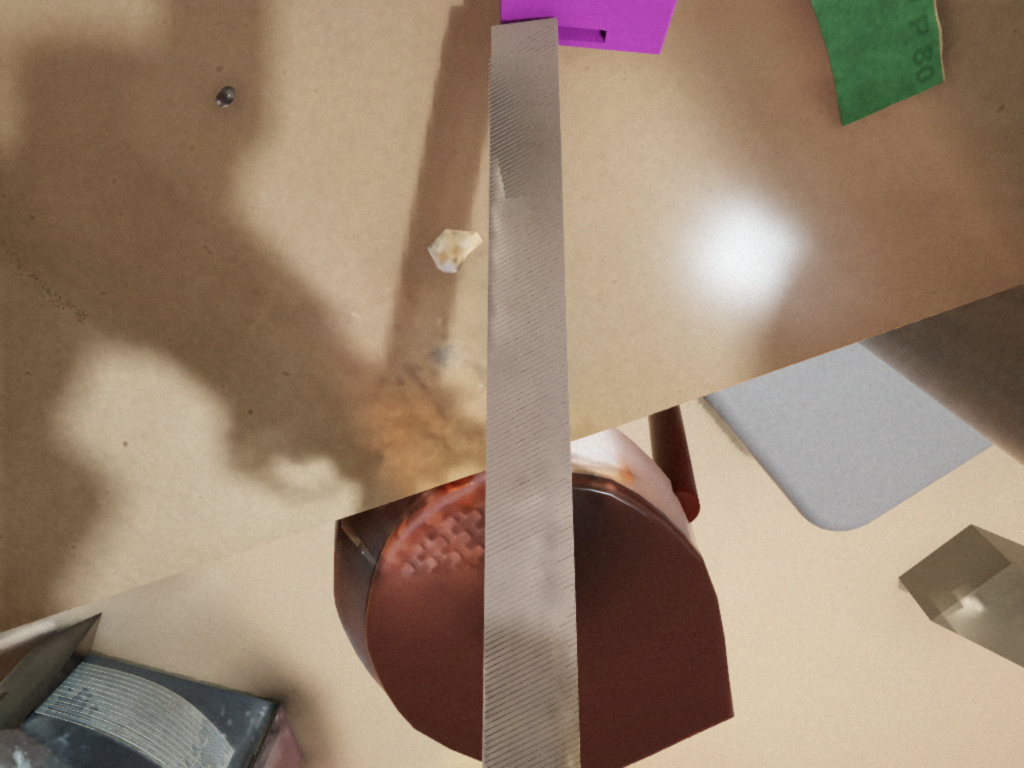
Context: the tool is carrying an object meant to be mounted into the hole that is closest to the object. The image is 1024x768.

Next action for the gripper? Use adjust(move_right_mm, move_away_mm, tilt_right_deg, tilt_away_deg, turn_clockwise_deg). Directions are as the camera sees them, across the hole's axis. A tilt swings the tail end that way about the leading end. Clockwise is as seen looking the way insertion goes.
adjust(13.9, 5.7, -5, -1, 7)

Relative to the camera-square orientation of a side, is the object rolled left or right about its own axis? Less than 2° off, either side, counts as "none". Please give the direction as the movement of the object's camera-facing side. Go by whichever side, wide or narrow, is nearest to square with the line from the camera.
left
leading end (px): (524, 24)
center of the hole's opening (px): (569, 33)
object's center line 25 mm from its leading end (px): (524, 98)
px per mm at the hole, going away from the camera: 2.2
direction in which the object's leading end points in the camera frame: [0.00, -0.98, 0.20]
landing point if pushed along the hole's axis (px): (525, 16)
